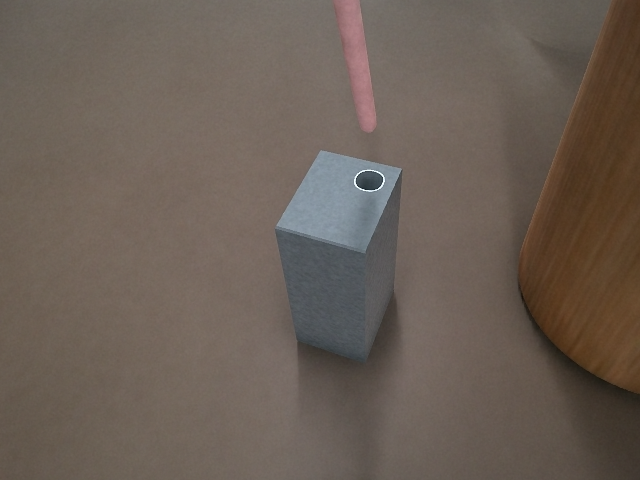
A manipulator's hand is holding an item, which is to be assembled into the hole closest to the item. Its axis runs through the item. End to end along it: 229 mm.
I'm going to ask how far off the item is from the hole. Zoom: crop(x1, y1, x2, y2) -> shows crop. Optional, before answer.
crop(260, 0, 480, 220)
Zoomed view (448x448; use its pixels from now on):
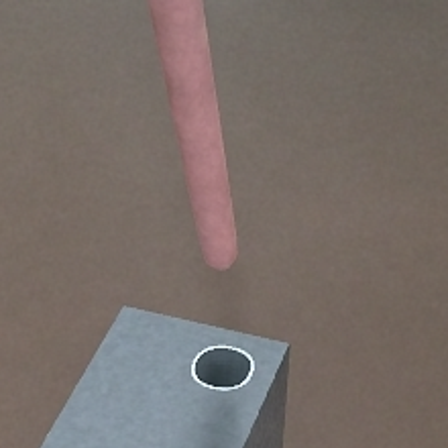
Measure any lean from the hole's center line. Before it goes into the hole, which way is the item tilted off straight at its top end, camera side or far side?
Camera side
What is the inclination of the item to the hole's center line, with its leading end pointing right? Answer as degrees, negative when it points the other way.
+8
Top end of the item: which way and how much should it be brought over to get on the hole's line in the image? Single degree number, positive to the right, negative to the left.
8°
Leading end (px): [222, 264]
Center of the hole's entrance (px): [222, 367]
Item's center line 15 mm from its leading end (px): [204, 165]
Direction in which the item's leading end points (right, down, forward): [0.20, 0.55, 0.81]
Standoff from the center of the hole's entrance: 17.2 mm
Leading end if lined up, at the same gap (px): [223, 264]
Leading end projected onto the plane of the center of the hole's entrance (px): [221, 368]
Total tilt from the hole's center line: 9 deg
